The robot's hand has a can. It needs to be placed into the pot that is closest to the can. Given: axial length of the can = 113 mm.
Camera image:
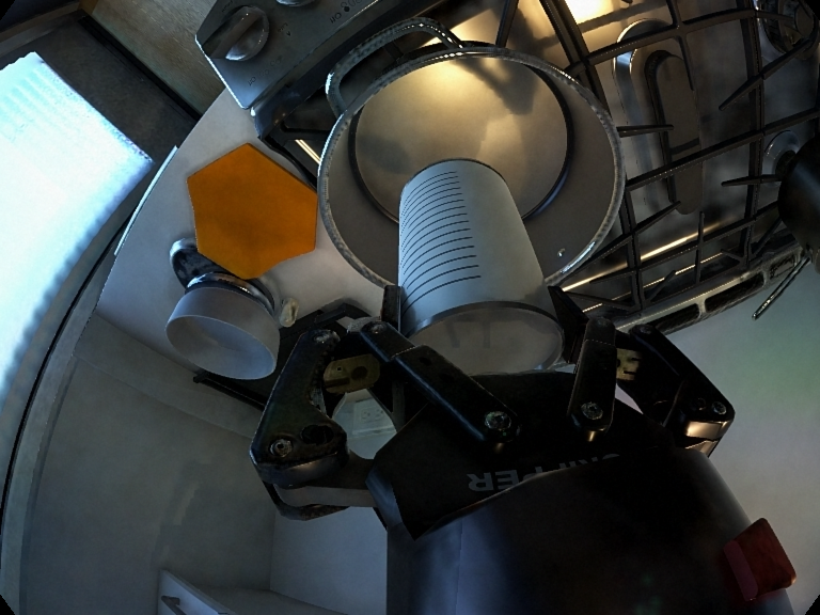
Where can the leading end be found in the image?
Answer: (455, 207)
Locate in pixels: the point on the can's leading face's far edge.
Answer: (465, 248)
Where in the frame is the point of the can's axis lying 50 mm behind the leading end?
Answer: (465, 260)
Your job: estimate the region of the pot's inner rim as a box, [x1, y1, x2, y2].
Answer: [325, 56, 619, 304]
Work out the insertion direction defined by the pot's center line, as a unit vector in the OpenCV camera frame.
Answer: [0.01, -0.79, 0.62]
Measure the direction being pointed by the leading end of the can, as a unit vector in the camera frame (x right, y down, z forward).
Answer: [-0.01, -0.78, 0.63]
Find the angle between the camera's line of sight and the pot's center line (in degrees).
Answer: 37.0°
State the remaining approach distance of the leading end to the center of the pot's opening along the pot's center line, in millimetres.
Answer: 9 mm
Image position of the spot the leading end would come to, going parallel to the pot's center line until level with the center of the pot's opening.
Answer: (454, 200)
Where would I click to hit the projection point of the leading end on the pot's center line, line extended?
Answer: (480, 217)
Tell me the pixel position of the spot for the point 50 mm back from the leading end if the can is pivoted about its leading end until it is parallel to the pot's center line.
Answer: (464, 261)
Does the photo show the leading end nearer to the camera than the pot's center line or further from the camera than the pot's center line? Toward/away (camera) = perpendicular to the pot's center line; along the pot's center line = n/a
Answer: nearer
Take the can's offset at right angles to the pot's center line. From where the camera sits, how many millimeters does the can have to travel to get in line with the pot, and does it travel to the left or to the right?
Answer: 15 mm, to the right
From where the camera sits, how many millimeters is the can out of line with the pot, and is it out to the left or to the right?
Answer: 15 mm, to the left
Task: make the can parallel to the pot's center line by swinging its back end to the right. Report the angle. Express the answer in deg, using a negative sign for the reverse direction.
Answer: -1.2
